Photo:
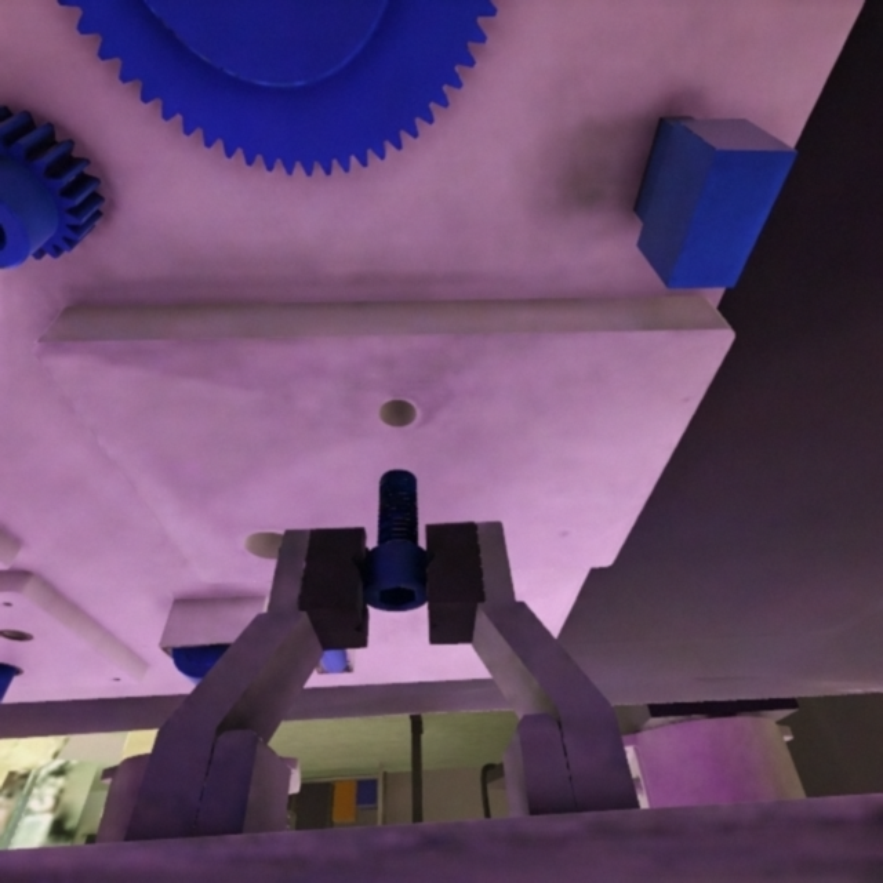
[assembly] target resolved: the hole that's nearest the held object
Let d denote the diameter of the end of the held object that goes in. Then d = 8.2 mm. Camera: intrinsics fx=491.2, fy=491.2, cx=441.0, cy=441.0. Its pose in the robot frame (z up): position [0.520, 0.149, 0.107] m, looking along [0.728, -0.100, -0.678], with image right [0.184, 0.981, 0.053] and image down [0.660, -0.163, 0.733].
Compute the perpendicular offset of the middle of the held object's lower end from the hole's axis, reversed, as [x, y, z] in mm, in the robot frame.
[-1.7, 0.2, 0.0]
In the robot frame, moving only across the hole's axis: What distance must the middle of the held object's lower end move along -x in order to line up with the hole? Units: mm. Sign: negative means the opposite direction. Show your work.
Move right ≈ -0.2 mm, along [0.25, 0.97, 0.00]
Move farther from the camera ≈ -1.7 mm, along [0.97, -0.25, 0.00]
x: -0.2 × 0.25 + -1.7 × 0.97 = -1.7 mm
So: 1.7
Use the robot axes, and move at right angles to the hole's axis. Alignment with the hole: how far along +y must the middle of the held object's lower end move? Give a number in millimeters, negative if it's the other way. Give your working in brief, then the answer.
Move right ≈ -0.2 mm, along [0.25, 0.97, 0.00]
Move farther from the camera ≈ -1.7 mm, along [0.97, -0.25, 0.00]
y: -0.2 × 0.97 + -1.7 × -0.25 = 0.2 mm
So: 0.2
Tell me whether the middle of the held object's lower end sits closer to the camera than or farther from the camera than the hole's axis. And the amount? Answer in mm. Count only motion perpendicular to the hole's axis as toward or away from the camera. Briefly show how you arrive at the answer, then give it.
Leading end at (398, 479), hole at (397, 413)
Gap along the axis ≈ 19.2 mm
Pushed straight in, it lands at (398, 418)
Its miss has a component of 4.9 px farther from the camera
Scale that way ≈ 2.92 px/mm
Offset = 4.9 / 2.92 = 1.7 mm
So: Farther, 1.7 mm
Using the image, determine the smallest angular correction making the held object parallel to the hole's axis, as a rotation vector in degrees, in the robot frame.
[0, 2, 0]
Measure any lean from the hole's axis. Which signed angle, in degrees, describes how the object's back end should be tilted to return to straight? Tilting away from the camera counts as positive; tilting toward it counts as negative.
+2°
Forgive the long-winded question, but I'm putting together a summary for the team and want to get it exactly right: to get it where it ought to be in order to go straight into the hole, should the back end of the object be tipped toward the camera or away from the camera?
Away
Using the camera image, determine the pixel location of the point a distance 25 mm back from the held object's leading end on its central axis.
(396, 583)
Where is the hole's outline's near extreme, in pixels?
(397, 400)
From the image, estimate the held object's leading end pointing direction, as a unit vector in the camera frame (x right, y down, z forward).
[-0.05, -0.71, 0.70]
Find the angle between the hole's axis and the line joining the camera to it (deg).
44°
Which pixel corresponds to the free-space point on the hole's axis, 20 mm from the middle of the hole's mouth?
(397, 477)
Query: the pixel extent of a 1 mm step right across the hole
4.1
